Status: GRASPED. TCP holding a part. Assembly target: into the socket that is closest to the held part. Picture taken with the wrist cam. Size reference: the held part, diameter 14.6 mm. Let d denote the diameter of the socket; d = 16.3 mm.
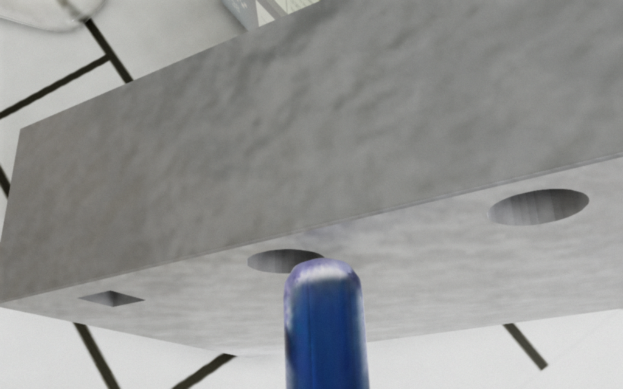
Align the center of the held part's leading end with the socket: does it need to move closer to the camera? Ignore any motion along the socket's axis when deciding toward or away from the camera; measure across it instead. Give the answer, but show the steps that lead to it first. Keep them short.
Leading end at (321, 263), socket at (286, 262)
Gap along the axis ≈ 3.5 mm
Pushed straight in, it lands at (320, 245)
Its miss has a component of 15.2 px closer to the camera
Scale that way ≈ 1.58 px/mm
Offset = 15.2 / 1.58 = 9.6 mm
Answer: no

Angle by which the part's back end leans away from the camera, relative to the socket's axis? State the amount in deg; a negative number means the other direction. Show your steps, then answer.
Leading end at (321, 263)
20 mm back along its center line: (326, 372)
If it were straight, that would be at (325, 373)
The difference has a component of 1.1 px closer to the camera
At about 0.81 px/mm, that's 1.1 / 0.81 = 1.4 mm
Its back end leans asin(1.4 / 20) = 4° that way, so its leading end points farther from the camera
Answer: -4

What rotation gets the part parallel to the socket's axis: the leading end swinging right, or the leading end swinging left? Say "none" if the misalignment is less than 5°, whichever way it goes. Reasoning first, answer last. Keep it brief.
Leading end at (321, 263)
20 mm back along its center line: (326, 372)
If it were straight, that would be at (325, 373)
The difference has a component of 1.2 px right
At about 5.75 px/mm, that's 1.2 / 5.75 = 0.2 mm
Its back end leans asin(0.2 / 20) = 1° that way, so its leading end points left
Answer: none
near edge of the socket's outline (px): (284, 249)
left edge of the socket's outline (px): (246, 263)
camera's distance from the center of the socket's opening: 12.9 cm
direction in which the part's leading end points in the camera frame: [-0.04, -0.89, 0.46]
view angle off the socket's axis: 73°
